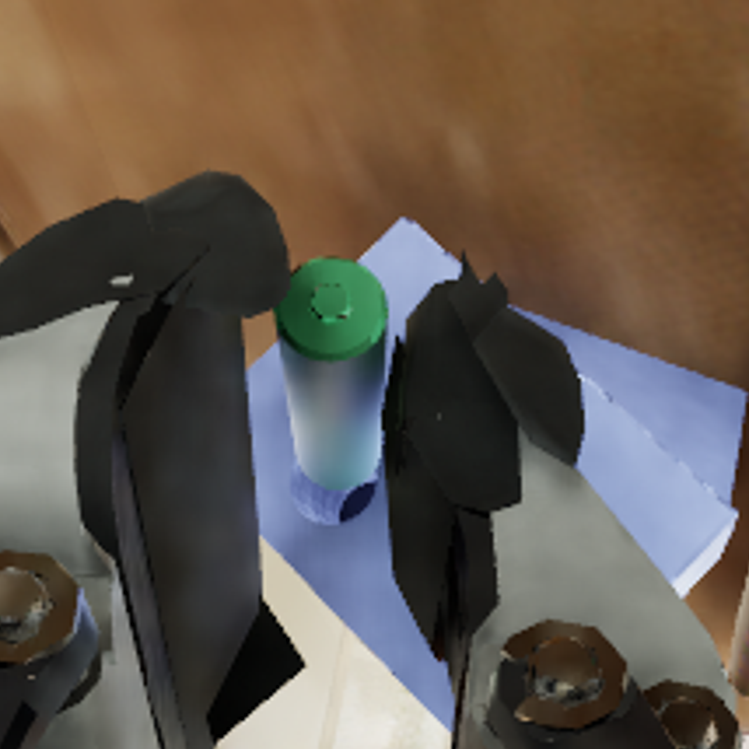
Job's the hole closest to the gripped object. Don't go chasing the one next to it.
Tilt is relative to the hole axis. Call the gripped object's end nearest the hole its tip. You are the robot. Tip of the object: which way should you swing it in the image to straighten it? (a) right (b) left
a
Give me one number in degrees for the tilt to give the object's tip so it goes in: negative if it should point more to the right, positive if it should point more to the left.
-12°
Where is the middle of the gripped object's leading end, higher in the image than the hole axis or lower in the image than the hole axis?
Higher
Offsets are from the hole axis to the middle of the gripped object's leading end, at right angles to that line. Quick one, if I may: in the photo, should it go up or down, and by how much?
Down, 3.0 mm
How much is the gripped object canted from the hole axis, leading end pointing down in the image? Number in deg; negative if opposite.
4
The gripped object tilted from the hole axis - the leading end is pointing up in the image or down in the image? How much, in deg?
4° down
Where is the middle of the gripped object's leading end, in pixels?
[338, 450]
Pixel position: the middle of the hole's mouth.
[332, 480]
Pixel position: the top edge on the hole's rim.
[332, 436]
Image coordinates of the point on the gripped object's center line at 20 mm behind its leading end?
[335, 395]
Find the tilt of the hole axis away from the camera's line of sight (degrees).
18
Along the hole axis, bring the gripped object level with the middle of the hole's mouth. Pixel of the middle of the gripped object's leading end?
[343, 455]
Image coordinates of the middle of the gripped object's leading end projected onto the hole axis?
[327, 475]
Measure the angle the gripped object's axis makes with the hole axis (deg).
13
